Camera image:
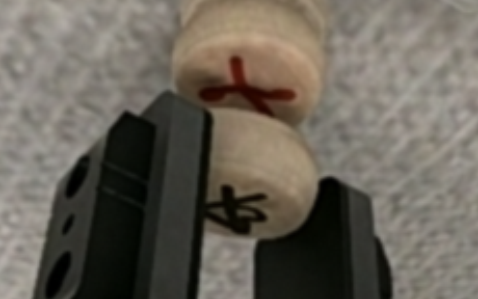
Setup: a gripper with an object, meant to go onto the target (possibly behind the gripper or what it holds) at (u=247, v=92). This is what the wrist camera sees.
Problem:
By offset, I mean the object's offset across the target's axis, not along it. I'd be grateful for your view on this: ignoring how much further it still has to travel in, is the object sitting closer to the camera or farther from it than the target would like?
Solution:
farther
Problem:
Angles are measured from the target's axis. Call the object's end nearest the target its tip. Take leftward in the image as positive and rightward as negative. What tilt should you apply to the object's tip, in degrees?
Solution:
7.1°
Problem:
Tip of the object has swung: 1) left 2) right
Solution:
2
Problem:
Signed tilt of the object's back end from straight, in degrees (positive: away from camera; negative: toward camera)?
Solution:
+11.4°
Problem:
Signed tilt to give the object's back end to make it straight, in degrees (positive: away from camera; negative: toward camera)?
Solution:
-11.4°
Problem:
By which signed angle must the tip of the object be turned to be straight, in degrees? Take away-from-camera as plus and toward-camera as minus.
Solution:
+11.4°
